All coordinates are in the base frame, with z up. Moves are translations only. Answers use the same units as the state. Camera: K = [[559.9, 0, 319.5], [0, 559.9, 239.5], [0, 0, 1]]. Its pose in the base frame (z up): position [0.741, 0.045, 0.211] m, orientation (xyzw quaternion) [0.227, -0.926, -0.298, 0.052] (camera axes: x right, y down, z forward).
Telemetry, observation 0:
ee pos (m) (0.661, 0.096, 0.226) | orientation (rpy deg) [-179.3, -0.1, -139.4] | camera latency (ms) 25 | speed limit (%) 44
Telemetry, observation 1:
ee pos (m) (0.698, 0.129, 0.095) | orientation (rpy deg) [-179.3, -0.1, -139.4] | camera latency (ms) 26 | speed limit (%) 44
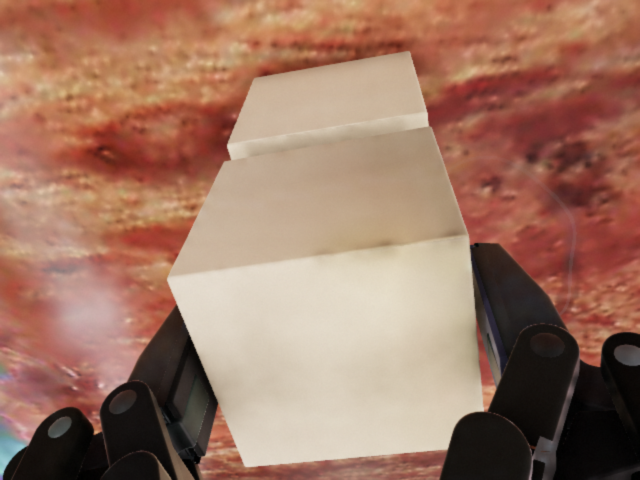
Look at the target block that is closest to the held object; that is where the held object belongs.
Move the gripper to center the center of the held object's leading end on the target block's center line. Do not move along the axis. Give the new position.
(0.699, 0.128, 0.095)
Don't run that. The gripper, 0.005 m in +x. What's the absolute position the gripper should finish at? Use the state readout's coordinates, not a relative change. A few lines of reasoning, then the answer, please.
Now at (0.698, 0.129, 0.095)
Move by (0.005, 0.000, 0.000)
x: 0.698 + 0.005 = 0.703
y: 0.129 + 0.000 = 0.129
z: 0.095 + 0.000 = 0.095
Final answer: (0.703, 0.129, 0.095)
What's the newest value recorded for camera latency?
26 ms
